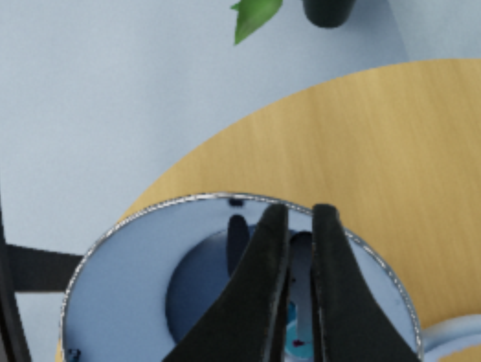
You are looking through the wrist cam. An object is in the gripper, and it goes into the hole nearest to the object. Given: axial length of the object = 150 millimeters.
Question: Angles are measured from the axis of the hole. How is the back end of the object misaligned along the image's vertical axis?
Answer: Tilted up
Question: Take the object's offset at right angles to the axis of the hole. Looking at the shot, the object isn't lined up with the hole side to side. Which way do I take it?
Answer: Left
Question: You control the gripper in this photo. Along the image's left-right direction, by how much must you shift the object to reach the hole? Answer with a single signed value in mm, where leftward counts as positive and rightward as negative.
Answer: +2.1 mm
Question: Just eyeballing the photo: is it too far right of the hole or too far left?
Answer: It's too far right.
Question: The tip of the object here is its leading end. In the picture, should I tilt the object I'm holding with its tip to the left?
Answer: Yes
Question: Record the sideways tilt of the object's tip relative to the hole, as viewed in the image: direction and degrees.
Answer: Right, 5°
